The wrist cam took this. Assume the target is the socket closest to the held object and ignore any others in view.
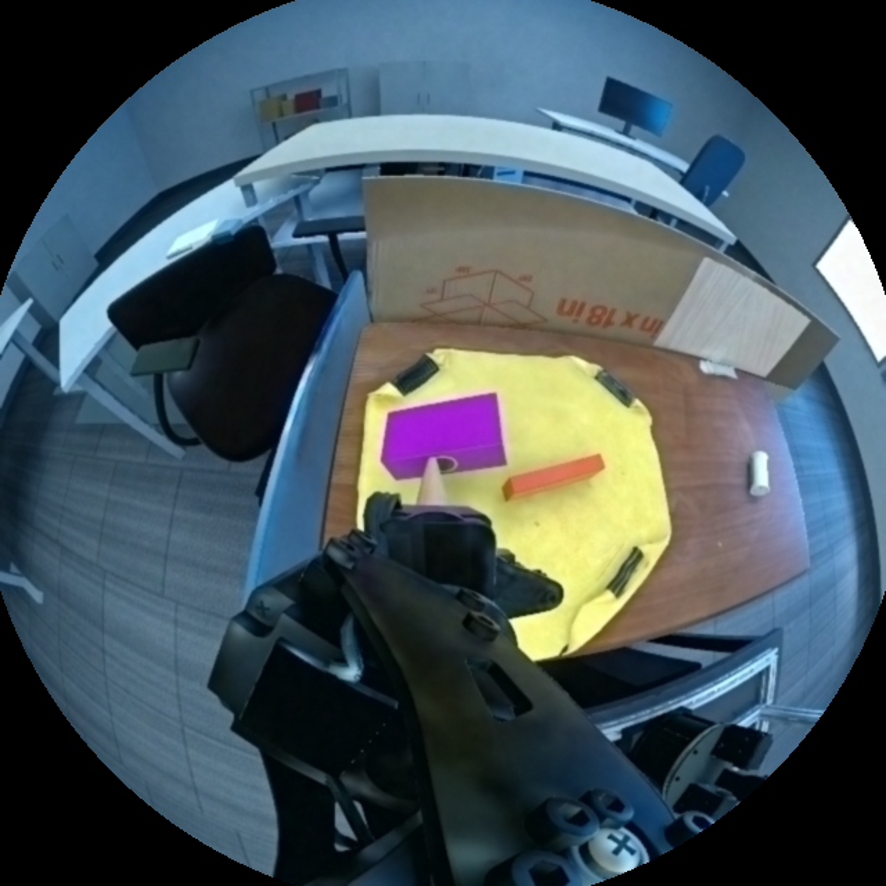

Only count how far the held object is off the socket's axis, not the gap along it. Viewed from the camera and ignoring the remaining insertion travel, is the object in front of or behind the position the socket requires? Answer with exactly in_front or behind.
in_front

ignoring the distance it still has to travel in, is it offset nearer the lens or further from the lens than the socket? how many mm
nearer the lens, 7.9 mm

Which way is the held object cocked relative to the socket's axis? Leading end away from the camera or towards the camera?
towards

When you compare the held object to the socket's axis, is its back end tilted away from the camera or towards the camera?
away

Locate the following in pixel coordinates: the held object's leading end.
(432, 457)

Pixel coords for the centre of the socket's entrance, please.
(443, 464)

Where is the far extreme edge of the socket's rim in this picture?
(442, 470)

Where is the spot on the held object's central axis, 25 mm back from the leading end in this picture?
(431, 496)

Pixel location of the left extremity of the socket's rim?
(431, 464)

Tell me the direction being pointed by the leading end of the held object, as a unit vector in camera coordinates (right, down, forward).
[0.02, -0.89, 0.46]

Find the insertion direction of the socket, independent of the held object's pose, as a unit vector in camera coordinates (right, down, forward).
[0.01, -0.81, 0.59]

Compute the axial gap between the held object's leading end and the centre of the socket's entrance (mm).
0.2 mm

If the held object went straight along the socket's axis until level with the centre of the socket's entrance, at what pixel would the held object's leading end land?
(432, 457)

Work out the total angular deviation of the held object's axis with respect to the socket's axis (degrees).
9°
